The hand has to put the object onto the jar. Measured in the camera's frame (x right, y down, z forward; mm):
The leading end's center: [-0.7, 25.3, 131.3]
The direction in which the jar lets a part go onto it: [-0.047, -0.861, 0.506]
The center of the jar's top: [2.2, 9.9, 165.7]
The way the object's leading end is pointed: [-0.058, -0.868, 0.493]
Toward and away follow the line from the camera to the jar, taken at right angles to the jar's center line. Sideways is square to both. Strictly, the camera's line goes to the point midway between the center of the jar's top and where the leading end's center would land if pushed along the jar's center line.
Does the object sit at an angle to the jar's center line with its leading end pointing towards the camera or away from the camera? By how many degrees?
towards, 1 degree
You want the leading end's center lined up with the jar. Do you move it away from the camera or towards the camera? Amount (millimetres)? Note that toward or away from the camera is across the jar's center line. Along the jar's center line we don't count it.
away, 22 mm
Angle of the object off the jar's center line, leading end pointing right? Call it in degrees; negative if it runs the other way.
-1
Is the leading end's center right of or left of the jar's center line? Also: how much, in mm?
left, 4 mm
